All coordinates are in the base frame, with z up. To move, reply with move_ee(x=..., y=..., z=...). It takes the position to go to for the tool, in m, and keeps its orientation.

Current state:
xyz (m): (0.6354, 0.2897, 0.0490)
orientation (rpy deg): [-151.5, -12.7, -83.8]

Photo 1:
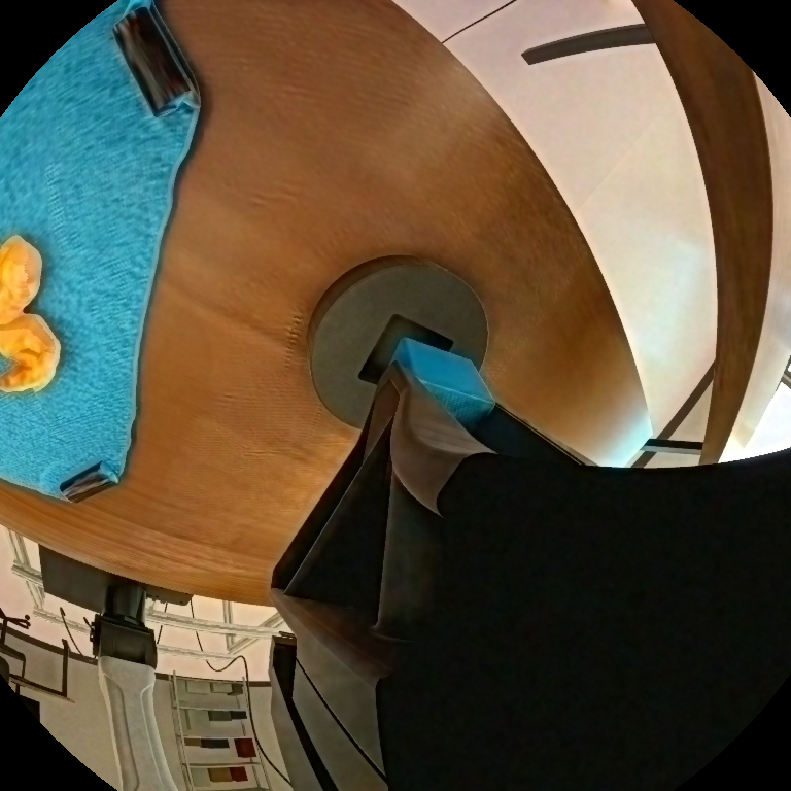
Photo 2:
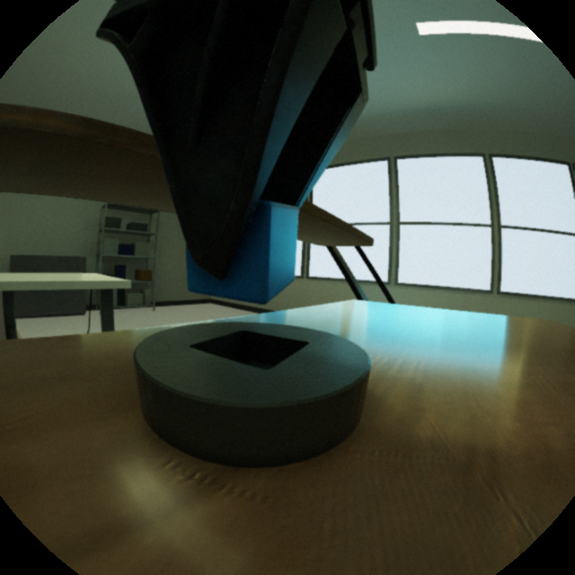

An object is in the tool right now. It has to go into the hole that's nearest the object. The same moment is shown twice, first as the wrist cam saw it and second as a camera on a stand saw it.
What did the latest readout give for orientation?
[-151.5, -12.7, -83.8]
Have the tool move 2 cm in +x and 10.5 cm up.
move_ee(x=0.6554, y=0.2897, z=0.1540)
